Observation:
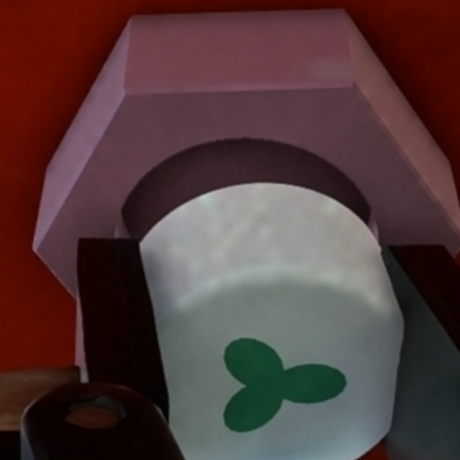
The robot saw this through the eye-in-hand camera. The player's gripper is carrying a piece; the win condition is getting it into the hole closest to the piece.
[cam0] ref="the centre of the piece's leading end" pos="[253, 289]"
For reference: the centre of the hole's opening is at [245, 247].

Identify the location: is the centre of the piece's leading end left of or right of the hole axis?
right
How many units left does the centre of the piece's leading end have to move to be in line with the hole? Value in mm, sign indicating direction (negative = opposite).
0.9
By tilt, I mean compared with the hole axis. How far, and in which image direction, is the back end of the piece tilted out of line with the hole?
7.3° to the right
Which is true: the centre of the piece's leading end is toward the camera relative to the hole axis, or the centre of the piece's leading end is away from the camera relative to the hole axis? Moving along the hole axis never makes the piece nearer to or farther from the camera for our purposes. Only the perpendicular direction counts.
toward
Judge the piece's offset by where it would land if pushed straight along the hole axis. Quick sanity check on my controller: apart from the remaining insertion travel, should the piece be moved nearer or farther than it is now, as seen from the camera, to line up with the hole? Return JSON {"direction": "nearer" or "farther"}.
{"direction": "farther"}
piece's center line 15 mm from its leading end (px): [273, 376]
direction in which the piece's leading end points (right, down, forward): [-0.01, -0.47, 0.88]
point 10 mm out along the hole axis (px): [245, 299]
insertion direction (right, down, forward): [0.11, -0.49, 0.87]
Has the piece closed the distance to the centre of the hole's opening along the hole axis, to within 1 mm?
no
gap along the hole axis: 12.0 mm
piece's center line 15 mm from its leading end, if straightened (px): [255, 378]
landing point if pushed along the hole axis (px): [251, 227]
